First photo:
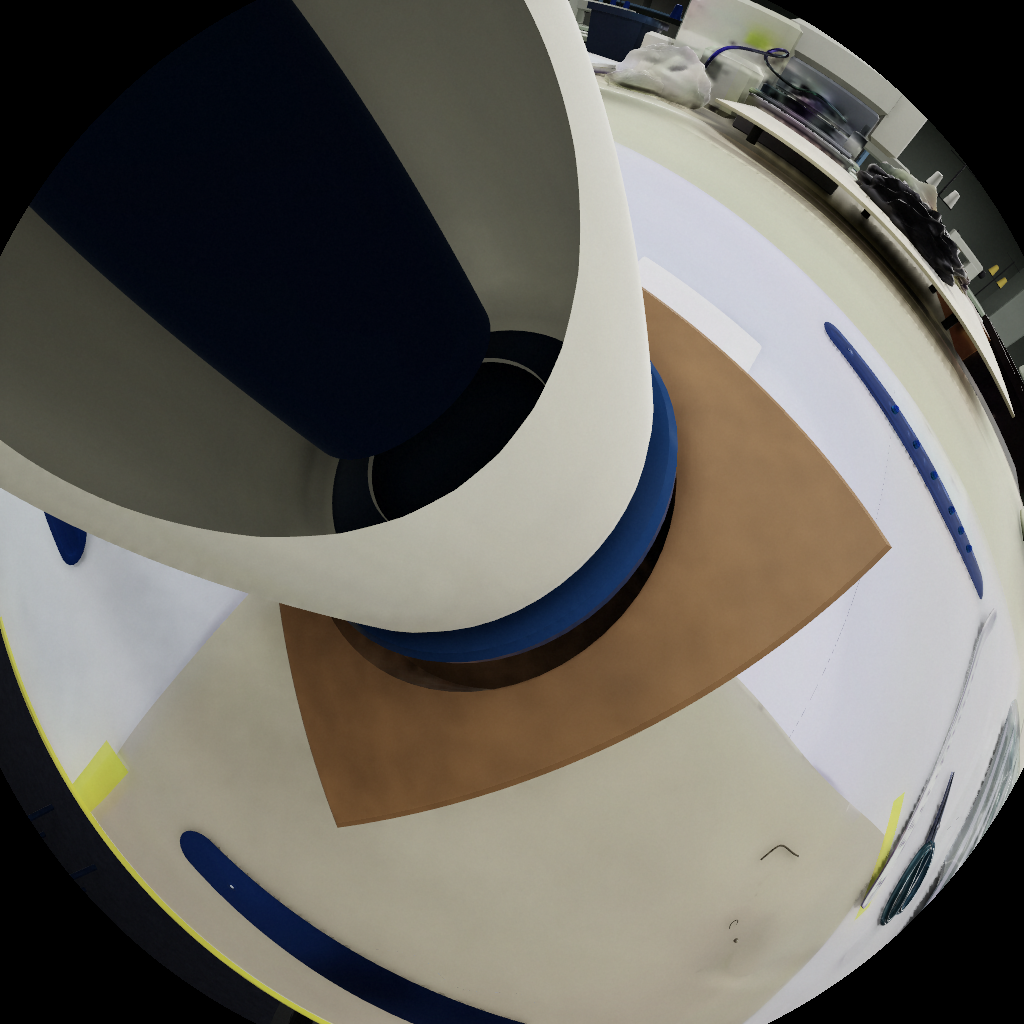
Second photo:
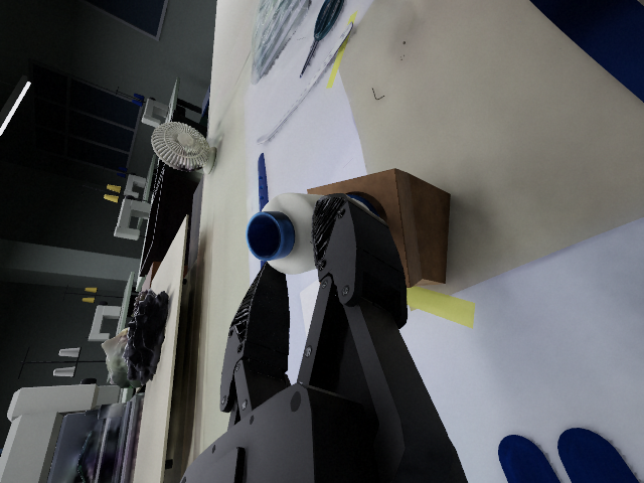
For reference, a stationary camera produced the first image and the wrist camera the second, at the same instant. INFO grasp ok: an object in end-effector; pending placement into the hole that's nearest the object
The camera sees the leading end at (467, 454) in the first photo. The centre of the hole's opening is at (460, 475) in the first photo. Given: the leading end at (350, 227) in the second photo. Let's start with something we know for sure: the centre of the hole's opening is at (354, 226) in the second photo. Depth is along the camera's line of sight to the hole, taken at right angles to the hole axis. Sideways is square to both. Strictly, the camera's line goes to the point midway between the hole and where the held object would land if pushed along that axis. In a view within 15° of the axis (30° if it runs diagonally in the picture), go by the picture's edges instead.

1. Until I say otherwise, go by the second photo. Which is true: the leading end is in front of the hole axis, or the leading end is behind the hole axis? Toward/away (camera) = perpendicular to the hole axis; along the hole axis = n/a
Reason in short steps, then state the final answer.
The second photo: leading end at (350, 227), hole at (354, 226)
The first photo: leading end at (467, 454), hole at (460, 475)
Let g be the gap along the axis, d the offset away from the second photo's camera, and s the offset downward in the second photo
s ≈ 0.6 mm
In the second photo it looks 3.7 mm out along the axis: 0.44 g + 0.9 d = 3.7
In the first photo it looks 1.5 mm out along the axis: 0.63 g - 0.24 d + 0.74 s = 1.5
Solving: g = 2.7 mm, d = 2.8 mm
Answer: behind

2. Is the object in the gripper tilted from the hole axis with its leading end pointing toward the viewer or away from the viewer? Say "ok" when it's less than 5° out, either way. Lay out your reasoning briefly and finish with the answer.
If it were straight, the object would be seen about 27° from end-on
It's seen about 27° from end-on
Its tail end leans 27 - 27 = 0°
Answer: ok

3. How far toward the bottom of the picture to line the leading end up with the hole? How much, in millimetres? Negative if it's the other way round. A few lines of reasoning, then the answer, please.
Leading end at (350, 227), hole at (354, 226)
Gap along the axis ≈ 2.7 mm
Pushed straight in, it lands at (351, 227)
Its miss has a component of 0.7 px toward the bottom of the picture
Scale that way ≈ 1.13 px/mm
Offset = 0.7 / 1.13 = 0.6 mm
Answer: -0.6

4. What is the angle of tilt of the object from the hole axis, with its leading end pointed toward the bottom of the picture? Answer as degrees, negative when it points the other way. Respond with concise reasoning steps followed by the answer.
Leading end at (350, 227)
50 mm back along its center line: (320, 231)
If it were straight, that would be at (320, 231)
The difference has a component of 0.2 px toward the bottom of the picture
At about 1.35 px/mm, that's 0.2 / 1.35 = 0.1 mm
Its tail end leans asin(0.1 / 50) = 0° that way
Answer: 0

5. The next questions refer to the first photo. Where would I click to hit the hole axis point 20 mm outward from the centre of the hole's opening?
(383, 396)

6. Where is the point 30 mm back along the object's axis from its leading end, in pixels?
(335, 300)

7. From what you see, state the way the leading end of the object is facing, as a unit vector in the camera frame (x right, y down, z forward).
[0.33, 0.38, 0.86]

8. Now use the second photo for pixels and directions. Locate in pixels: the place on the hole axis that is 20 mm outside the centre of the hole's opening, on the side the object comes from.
(344, 227)

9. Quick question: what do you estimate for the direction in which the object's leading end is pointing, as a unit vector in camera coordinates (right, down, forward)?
[0.53, -0.09, 0.84]

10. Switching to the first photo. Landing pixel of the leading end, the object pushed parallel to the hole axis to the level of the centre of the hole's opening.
(475, 463)

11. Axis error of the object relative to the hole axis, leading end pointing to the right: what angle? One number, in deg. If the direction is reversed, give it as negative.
0
